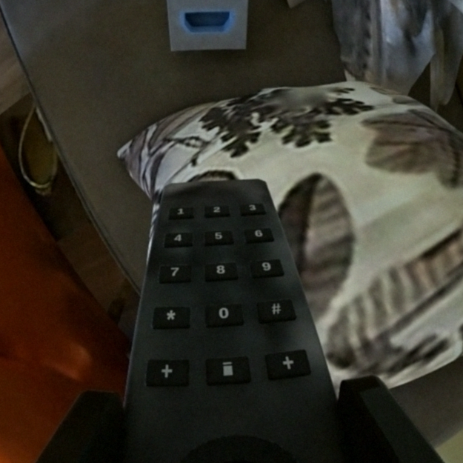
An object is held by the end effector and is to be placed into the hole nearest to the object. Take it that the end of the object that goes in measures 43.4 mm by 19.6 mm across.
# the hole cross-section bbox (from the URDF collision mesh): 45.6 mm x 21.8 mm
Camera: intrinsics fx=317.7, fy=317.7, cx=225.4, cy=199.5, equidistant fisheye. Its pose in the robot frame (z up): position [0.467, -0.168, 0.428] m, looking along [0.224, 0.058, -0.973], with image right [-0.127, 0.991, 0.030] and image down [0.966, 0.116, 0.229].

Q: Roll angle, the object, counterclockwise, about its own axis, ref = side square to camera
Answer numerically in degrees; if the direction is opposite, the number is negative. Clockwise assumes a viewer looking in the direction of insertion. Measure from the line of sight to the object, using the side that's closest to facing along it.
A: -2

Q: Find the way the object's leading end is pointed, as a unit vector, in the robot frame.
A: [-0.29, -0.08, -0.95]

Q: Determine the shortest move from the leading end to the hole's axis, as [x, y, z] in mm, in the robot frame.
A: [-4.8, -0.4, 3.6]

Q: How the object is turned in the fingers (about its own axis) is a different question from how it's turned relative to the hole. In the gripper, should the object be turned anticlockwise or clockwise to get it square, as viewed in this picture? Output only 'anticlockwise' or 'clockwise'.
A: anticlockwise

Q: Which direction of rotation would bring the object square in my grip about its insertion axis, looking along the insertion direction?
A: Counterclockwise

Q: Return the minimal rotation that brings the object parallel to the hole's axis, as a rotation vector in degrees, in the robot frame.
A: [-3, 19, -1]

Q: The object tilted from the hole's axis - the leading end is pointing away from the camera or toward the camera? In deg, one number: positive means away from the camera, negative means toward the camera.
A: 19

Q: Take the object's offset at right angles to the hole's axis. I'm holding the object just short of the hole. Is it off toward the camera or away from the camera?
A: It's off away from the camera.

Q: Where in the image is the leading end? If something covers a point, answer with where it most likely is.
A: (215, 200)

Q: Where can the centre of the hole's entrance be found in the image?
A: (207, 21)

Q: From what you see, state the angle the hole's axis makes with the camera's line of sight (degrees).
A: 18

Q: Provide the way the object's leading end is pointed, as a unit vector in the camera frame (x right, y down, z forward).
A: [-0.07, -0.51, 0.86]

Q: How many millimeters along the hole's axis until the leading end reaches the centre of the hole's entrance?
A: Can't tell exactly from this far: probably 204 to 238 mm. A closer look would settle it.

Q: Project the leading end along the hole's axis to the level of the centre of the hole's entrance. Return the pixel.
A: (207, 27)
